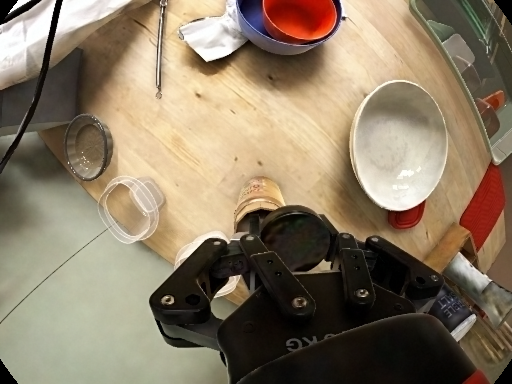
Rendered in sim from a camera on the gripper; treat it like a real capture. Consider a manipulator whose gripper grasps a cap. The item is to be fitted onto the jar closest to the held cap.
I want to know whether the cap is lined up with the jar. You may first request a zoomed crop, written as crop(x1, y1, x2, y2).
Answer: crop(210, 130, 380, 300)
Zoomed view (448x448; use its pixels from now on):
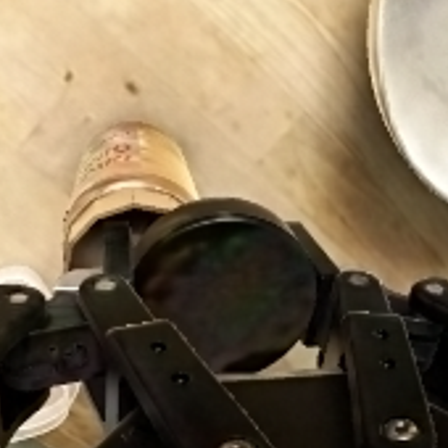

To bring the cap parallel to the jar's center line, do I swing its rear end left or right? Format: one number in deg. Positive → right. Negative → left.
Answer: 1

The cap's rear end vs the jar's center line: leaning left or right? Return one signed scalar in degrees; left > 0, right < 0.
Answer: 1

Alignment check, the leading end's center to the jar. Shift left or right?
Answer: left

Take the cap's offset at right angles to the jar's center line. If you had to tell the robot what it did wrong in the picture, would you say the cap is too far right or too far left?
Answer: I'd say it's too far right.
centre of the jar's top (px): (138, 273)
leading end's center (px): (216, 279)
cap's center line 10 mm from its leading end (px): (222, 298)
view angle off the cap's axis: 31 deg
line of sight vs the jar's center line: 28 deg
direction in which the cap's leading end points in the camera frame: [0.00, -0.29, 0.96]
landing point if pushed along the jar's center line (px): (211, 265)
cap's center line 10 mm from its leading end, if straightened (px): (222, 298)
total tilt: 1 deg
